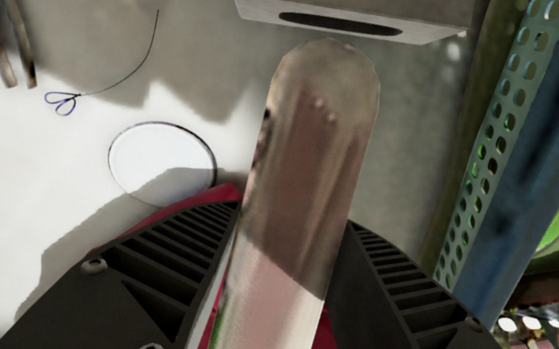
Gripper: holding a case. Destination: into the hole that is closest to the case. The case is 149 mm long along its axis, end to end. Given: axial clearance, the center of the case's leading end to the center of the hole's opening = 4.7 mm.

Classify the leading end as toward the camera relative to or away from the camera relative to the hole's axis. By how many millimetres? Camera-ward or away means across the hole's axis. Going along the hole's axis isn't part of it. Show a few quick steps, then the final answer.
Leading end at [340, 41], hole at [341, 25]
Gap along the axis ≈ 4.7 mm
Pushed straight in, it lands at [342, 25]
Its miss has a component of 0.0 px away from the camera
Scale that way ≈ 0.86 px/mm
Offset = 0.0 / 0.86 = 0.0 mm
Answer: 0.0 mm
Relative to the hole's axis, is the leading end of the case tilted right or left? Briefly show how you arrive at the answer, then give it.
Leading end at [340, 41]
50 mm back along its center line: [298, 199]
If it were straight, that would be at [322, 202]
The difference has a component of 23.8 px left
At about 3.14 px/mm, that's 23.8 / 3.14 = 7.6 mm
Its tail end leans asin(7.6 / 50) = 9° that way, so its leading end points right
Answer: right
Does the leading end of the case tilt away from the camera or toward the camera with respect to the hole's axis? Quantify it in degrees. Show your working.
Leading end at [340, 41]
50 mm back along its center line: [298, 199]
If it were straight, that would be at [322, 202]
The difference has a component of 1.0 px toward the camera
At about 1.03 px/mm, that's 1.0 / 1.03 = 1.0 mm
Its tail end leans asin(1.0 / 50) = 1° that way, so its leading end points away from the camera
Answer: away, 1°
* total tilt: 9°
